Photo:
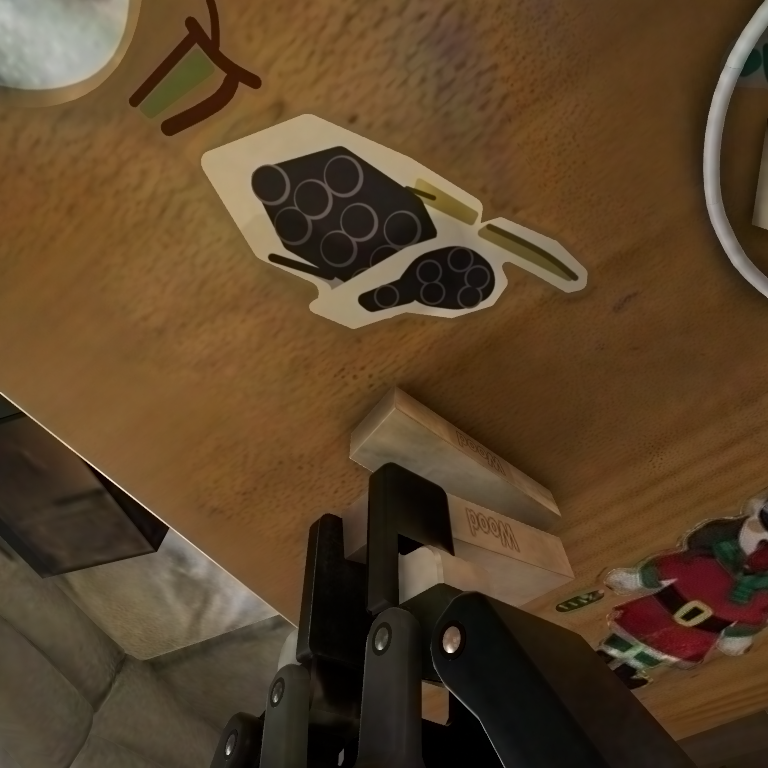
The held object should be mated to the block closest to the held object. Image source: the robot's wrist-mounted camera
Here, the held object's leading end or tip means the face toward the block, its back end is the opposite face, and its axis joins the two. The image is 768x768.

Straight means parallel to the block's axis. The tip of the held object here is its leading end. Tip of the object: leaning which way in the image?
Left
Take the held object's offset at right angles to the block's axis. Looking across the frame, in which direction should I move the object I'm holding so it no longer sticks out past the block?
To the right.
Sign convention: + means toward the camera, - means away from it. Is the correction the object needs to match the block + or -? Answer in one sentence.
The correction is +.
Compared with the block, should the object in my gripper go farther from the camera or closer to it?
It should go closer to the camera.
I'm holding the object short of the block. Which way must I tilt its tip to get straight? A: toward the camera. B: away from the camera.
B
